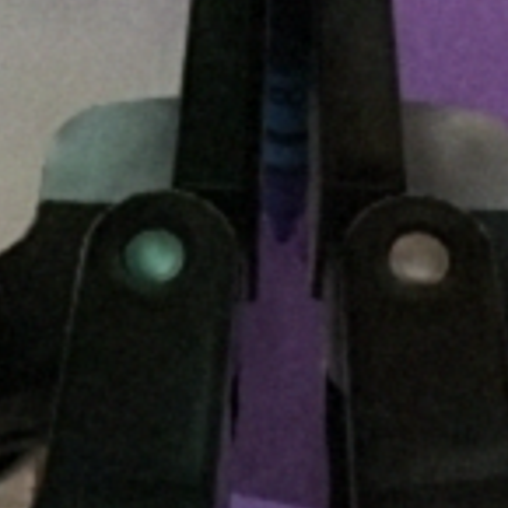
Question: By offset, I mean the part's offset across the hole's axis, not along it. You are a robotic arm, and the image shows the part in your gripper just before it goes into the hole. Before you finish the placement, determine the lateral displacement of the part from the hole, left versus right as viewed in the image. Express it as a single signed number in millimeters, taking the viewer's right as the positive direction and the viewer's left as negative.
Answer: -6 mm

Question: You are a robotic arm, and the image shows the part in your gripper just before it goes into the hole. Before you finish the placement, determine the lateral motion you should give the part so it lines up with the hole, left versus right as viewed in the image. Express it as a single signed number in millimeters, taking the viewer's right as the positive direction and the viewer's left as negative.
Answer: +6 mm

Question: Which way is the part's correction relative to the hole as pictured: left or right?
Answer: Right

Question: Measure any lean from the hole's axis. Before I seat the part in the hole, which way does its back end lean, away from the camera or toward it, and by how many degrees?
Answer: Away from the camera, by 7.6 degrees.

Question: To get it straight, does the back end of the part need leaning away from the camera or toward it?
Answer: Toward the camera

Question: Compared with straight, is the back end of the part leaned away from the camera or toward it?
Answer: Away from the camera

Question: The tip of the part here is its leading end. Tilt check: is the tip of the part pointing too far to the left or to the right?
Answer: left

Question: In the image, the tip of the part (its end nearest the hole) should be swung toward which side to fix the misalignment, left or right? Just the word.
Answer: right
